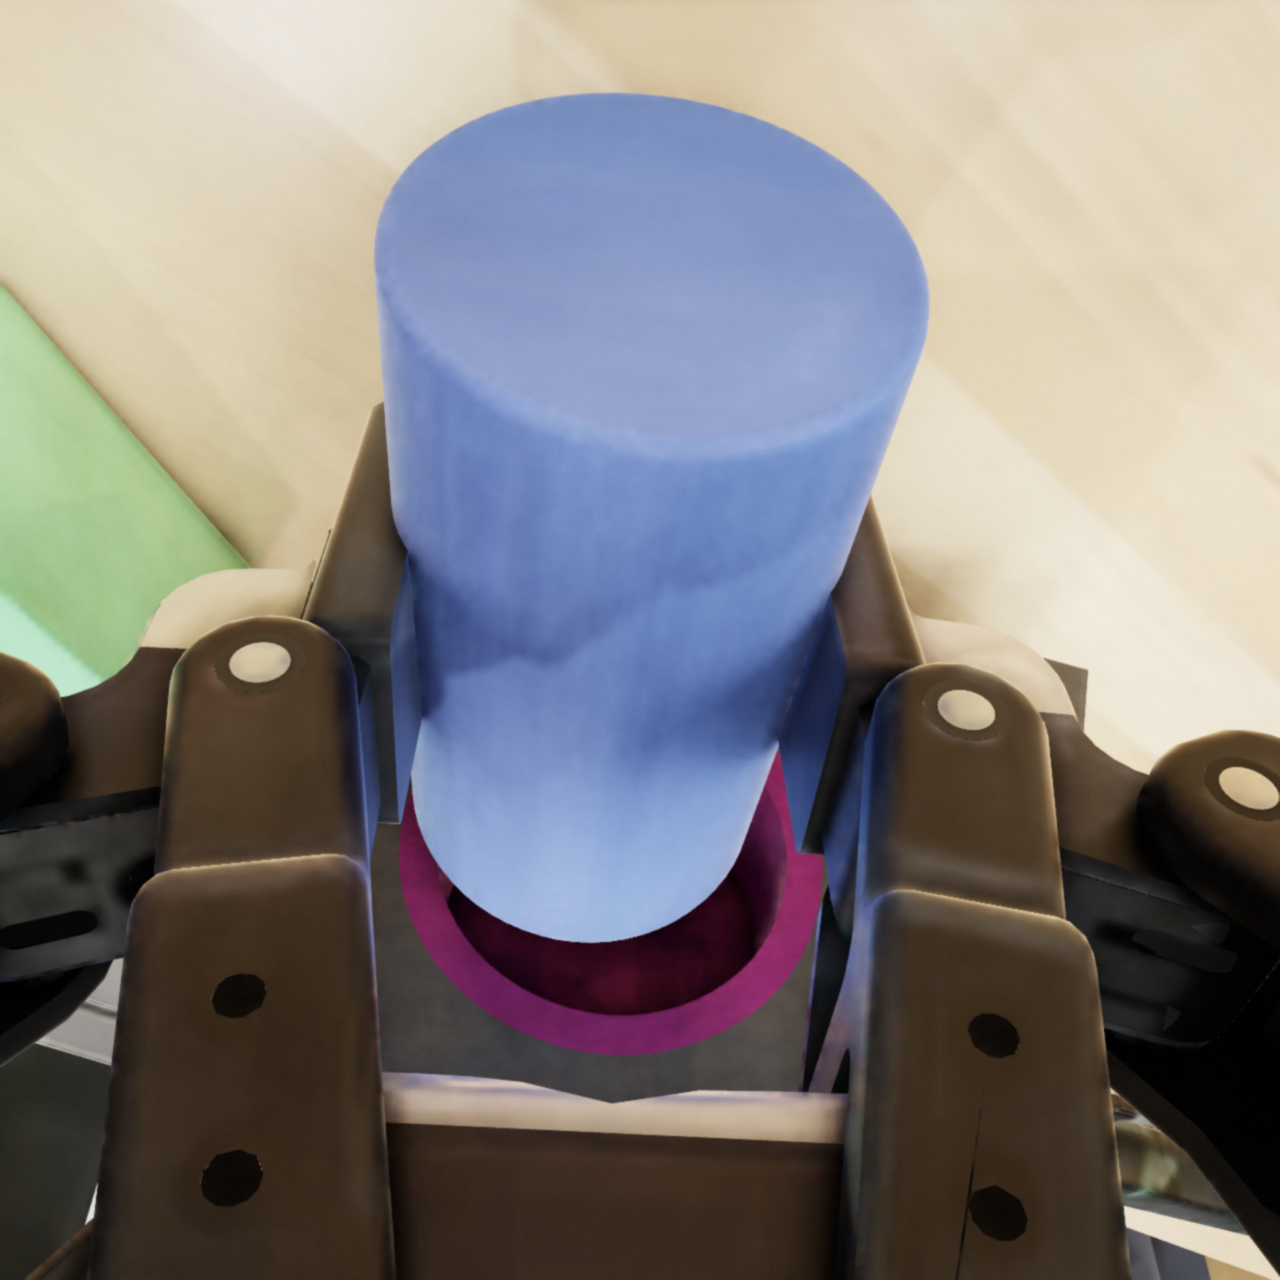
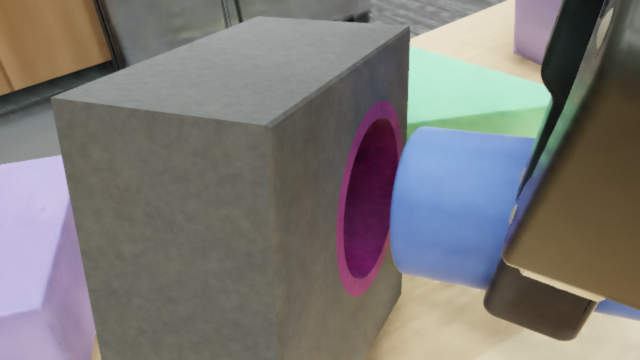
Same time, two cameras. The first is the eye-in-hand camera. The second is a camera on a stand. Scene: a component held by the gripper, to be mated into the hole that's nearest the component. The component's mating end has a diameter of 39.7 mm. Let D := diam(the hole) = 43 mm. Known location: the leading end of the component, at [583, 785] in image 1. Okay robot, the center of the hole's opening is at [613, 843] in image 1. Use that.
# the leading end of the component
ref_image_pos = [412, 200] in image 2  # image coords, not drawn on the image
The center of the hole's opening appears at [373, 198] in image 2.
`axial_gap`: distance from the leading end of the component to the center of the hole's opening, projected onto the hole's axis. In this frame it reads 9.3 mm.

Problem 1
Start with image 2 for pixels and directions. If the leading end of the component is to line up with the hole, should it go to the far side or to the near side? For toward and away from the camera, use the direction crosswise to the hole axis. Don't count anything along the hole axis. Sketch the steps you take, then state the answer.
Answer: Image 2: leading end at [412, 200], hole at [373, 198]
Image 1: leading end at [583, 785], hole at [613, 843]
Let g be the gap along the axis, d the offset away from image 2's camera, and s the offset downward in image 2
s ≈ -1.3 mm
In image 2 it looks 10.2 mm out along the axis: 0.96 g + 0.29 d = 10.2
In image 1 it looks -4.5 mm across the axis (right is positive): -0.8 d + 0.6 s = -4.5
Solving: g = 9.2 mm, d = 4.6 mm
Answer: near side
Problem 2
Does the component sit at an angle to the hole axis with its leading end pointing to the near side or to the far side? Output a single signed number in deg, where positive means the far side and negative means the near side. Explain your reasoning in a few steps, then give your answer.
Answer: Leading end at [412, 200]
20 mm back along its center line: [489, 210]
If it were straight, that would be at [489, 212]
The difference has a component of 0.4 px to the near side
At about 0.51 px/mm, that's 0.4 / 0.51 = 0.8 mm
Its tail end leans asin(0.8 / 20) = 2° that way, so its leading end points to the far side
Answer: 2
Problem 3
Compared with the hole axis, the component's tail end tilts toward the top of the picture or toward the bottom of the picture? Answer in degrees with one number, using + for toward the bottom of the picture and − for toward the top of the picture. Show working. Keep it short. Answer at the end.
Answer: Leading end at [412, 200]
20 mm back along its center line: [489, 210]
If it were straight, that would be at [489, 212]
The difference has a component of 2.0 px toward the top of the picture
At about 3.97 px/mm, that's 2.0 / 3.97 = 0.5 mm
Its tail end leans asin(0.5 / 20) = 1° that way, so its leading end points toward the bottom of the picture
Answer: -1
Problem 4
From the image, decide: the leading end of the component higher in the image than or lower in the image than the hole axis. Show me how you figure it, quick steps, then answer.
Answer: Leading end at [412, 200], hole at [373, 198]
Gap along the axis ≈ 9.3 mm
Pushed straight in, it lands at [379, 194]
Its miss has a component of 4.9 px toward the top of the picture
Scale that way ≈ 3.77 px/mm
Offset = 4.9 / 3.77 = 1.3 mm
Answer: higher
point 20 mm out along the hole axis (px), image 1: [627, 752]
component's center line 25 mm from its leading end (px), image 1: [599, 663]
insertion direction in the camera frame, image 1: [-0.09, 0.62, 0.78]
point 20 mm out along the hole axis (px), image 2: [448, 211]
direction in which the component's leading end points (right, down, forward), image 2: [-0.91, -0.12, 0.41]
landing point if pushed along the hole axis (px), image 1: [579, 825]
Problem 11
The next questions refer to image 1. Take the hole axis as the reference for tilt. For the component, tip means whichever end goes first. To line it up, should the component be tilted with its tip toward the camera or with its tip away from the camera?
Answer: Tilt it 3° with its tip toward the camera.
